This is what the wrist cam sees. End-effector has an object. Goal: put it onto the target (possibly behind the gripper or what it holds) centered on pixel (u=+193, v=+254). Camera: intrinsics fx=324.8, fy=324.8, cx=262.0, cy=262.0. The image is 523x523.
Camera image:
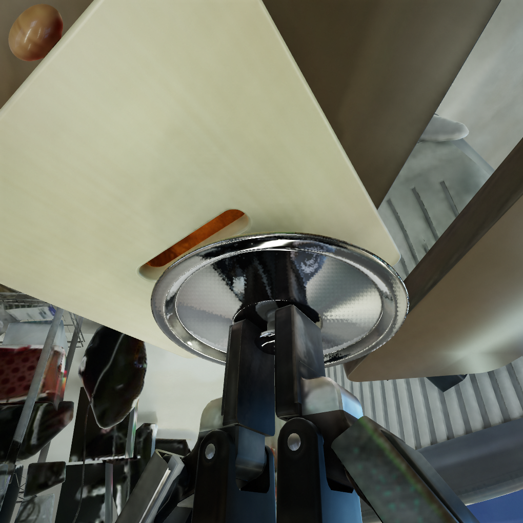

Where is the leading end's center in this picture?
[268, 315]
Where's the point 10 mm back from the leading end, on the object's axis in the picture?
[268, 337]
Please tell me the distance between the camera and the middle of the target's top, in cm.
14.4 cm
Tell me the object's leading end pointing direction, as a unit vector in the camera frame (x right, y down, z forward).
[0.02, -0.76, 0.65]
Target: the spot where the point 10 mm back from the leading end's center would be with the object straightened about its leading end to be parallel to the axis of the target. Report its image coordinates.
[272, 337]
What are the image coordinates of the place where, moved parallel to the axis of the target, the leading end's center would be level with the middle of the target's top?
[259, 261]
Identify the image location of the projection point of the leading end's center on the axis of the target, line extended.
[192, 310]
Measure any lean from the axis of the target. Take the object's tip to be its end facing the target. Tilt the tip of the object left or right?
Left
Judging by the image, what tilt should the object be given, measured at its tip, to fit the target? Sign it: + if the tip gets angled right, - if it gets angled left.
-9°
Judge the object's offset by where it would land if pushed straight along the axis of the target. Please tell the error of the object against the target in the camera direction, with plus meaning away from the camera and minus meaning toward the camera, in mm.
+9.0 mm
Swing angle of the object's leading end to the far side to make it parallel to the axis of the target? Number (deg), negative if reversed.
0
